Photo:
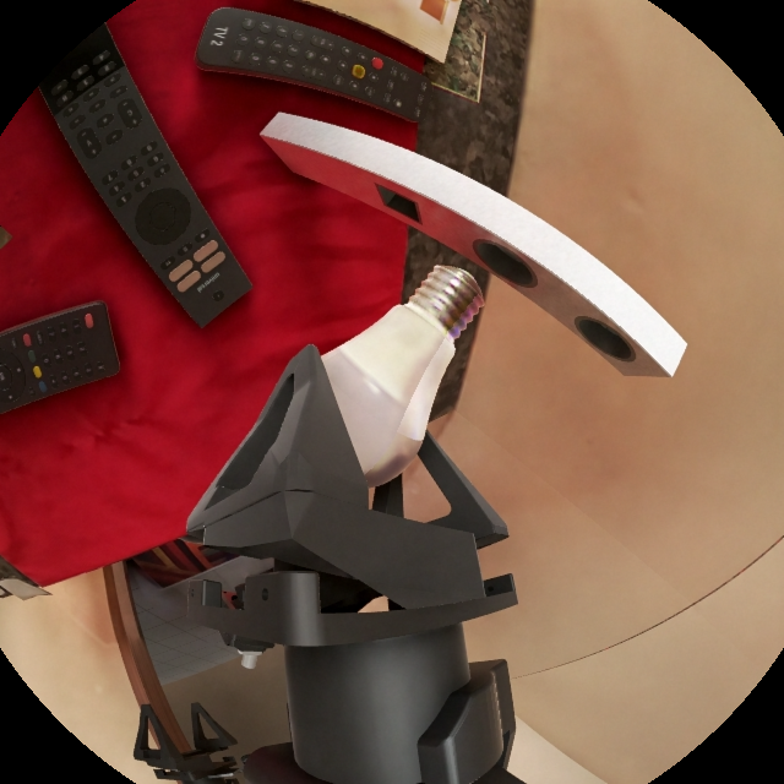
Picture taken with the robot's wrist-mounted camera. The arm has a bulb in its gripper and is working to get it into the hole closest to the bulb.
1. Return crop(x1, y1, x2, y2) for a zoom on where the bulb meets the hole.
crop(280, 140, 630, 490)
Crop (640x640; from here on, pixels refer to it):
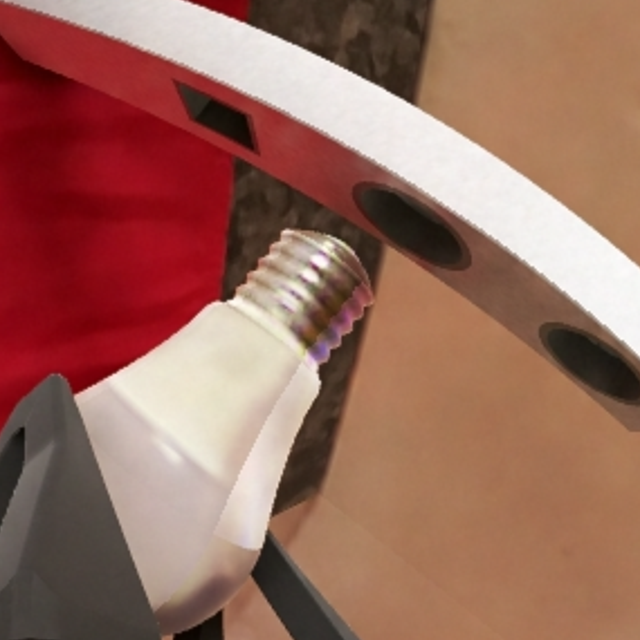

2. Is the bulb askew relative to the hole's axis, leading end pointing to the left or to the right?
right

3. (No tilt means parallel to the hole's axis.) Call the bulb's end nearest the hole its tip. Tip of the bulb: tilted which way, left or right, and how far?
4° to the right

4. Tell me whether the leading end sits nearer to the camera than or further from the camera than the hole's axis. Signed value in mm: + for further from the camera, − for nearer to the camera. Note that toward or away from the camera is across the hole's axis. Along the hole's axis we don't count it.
-2.2

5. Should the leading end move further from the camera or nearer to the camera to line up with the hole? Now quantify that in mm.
further, 2.2 mm

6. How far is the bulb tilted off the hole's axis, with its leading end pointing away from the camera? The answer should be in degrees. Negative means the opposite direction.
1

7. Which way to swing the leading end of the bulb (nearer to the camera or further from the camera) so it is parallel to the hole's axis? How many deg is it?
nearer, 1 degree

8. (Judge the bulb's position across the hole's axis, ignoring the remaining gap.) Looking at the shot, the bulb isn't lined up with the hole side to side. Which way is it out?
Left
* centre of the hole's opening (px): (410, 227)
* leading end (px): (342, 248)
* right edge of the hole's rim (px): (459, 262)
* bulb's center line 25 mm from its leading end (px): (276, 331)
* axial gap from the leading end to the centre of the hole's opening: 14.9 mm
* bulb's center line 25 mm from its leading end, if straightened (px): (282, 335)
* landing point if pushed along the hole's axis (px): (376, 199)
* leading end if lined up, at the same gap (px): (378, 275)
